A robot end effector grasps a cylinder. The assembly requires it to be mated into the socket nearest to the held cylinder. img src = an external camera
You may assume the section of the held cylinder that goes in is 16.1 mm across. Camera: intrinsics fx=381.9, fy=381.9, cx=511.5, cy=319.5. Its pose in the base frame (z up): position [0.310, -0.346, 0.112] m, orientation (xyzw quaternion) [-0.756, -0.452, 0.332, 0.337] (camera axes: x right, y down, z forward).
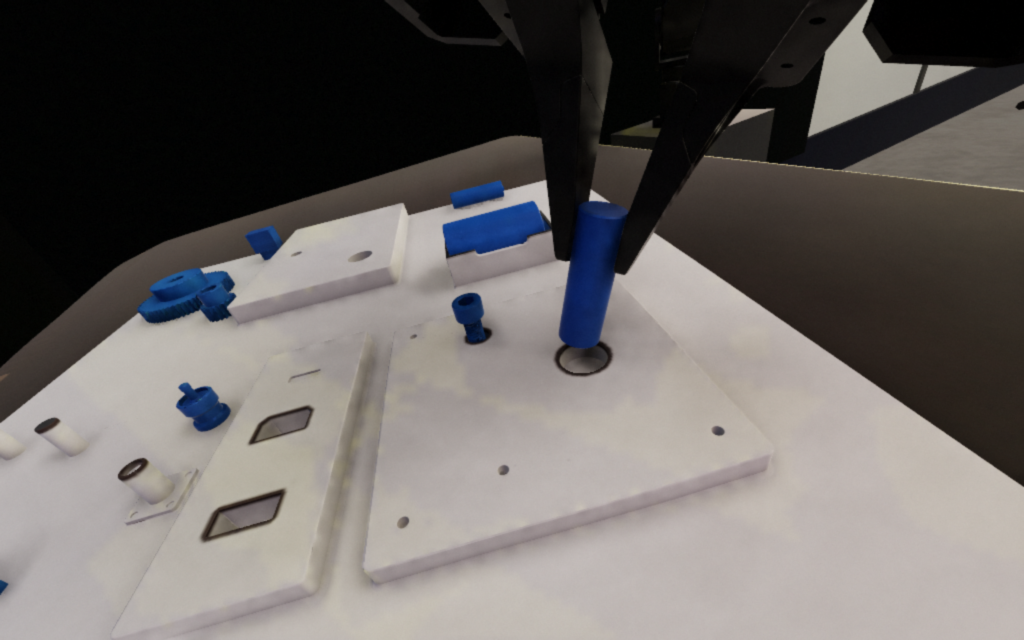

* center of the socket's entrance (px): [583, 356]
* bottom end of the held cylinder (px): [578, 336]
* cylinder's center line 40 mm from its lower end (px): [598, 236]
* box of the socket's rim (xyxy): [559, 341, 607, 372]
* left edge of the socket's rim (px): [559, 359]
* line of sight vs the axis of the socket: 49.3°
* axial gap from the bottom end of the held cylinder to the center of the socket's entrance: 6.1 mm
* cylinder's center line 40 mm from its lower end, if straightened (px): [566, 238]
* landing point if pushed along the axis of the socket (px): [580, 348]
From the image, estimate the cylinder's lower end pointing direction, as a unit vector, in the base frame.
[-0.10, -0.23, -0.97]
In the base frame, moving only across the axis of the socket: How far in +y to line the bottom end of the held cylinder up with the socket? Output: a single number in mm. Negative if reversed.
-1.4
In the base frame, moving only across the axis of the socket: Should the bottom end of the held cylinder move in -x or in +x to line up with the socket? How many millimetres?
+x, 4.4 mm
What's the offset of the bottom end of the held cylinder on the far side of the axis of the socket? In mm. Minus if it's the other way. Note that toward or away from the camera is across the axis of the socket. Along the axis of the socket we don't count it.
4.5
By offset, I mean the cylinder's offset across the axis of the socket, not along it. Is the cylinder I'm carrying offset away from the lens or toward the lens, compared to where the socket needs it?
It's offset away from the lens.
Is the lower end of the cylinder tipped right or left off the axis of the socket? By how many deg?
left, 14.6°
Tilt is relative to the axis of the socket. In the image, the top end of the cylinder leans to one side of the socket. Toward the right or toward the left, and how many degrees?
Toward the right, 14.6°
